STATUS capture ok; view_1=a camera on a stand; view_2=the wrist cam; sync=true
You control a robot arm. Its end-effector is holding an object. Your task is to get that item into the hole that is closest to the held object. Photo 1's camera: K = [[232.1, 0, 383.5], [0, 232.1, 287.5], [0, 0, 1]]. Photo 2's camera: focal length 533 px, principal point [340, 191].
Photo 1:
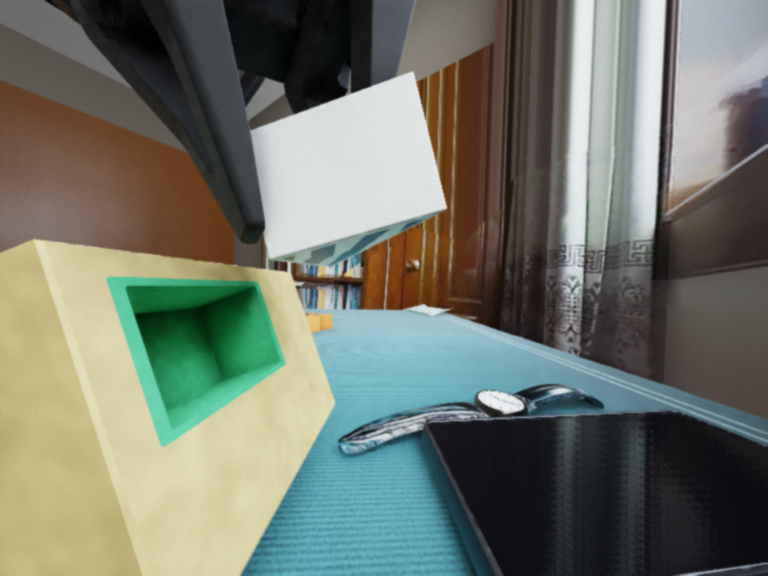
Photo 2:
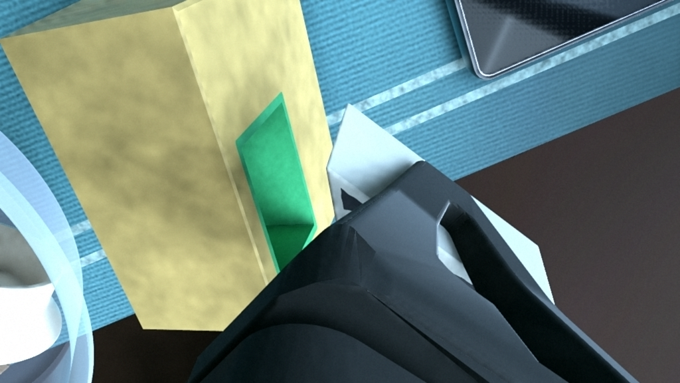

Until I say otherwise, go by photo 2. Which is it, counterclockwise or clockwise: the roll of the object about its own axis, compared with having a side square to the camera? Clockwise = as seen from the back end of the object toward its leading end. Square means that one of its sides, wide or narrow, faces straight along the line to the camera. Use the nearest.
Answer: counterclockwise
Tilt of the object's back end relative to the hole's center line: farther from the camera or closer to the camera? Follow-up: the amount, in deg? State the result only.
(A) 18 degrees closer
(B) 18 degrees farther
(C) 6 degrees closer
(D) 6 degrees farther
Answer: D
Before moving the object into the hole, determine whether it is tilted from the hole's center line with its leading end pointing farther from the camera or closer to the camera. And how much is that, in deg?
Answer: closer, 6 degrees
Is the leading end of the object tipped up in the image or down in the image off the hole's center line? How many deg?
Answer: 0 degrees
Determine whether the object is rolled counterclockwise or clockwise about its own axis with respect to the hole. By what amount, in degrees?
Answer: counterclockwise, 2 degrees
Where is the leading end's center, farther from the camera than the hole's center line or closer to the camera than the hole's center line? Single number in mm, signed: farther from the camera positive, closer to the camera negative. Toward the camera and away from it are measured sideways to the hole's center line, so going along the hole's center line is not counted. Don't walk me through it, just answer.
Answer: -27.2
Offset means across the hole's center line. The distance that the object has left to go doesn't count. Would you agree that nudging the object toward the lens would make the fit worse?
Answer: Yes
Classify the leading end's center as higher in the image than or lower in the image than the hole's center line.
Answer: lower
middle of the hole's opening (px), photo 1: [227, 335]
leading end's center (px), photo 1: [296, 219]
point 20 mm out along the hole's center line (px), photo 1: [291, 312]
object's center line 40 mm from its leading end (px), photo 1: [422, 181]
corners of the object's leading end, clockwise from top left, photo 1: [235, 134], [312, 196], [330, 267], [268, 260]
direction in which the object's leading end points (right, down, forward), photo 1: [-0.96, 0.24, 0.12]
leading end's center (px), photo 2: [351, 218]
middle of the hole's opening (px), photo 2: [283, 191]
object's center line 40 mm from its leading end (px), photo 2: [551, 209]
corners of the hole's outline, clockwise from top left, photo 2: [282, 101], [314, 224], [284, 285], [240, 148]
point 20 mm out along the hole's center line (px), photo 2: [352, 187]
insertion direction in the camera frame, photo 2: [-0.95, 0.06, 0.30]
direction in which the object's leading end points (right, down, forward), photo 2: [-0.98, 0.05, 0.20]
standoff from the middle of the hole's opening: 27.3 mm
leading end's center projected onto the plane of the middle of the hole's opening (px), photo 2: [236, 223]
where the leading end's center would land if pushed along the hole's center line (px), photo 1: [217, 249]
